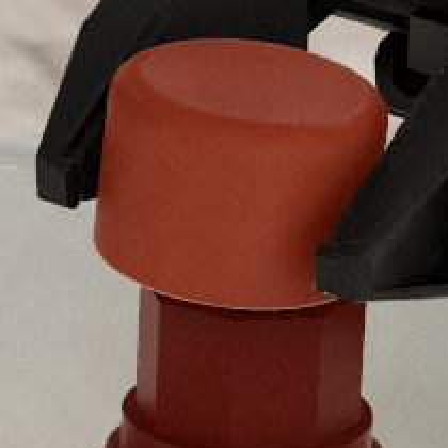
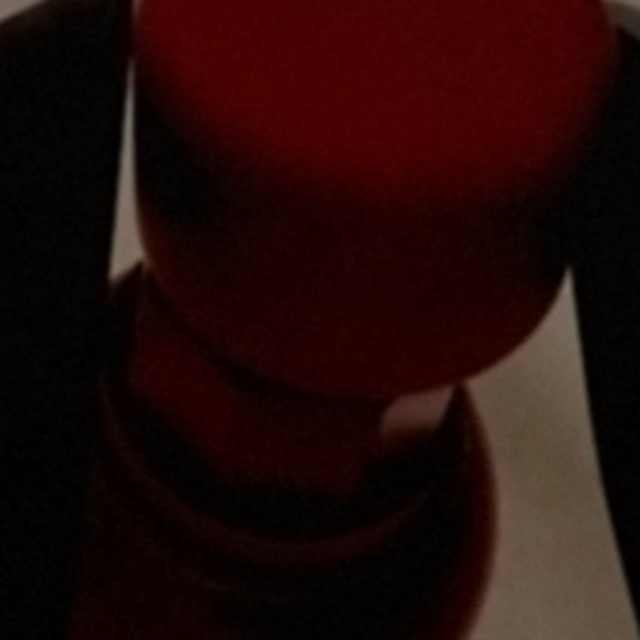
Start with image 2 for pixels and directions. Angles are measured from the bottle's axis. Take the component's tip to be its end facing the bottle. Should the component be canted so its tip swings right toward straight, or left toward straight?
Left
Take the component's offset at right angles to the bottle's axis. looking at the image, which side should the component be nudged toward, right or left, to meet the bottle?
left
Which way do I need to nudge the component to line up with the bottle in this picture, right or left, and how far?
Left, 1.6 mm
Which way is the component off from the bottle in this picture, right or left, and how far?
Right, 1.6 mm
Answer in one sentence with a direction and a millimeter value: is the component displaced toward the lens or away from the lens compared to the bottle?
It is displaced 1.9 mm away from the lens.
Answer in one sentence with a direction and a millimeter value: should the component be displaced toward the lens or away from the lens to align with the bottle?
It should be displaced 1.9 mm toward the lens.
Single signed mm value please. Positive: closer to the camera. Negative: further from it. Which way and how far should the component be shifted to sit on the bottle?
1.9
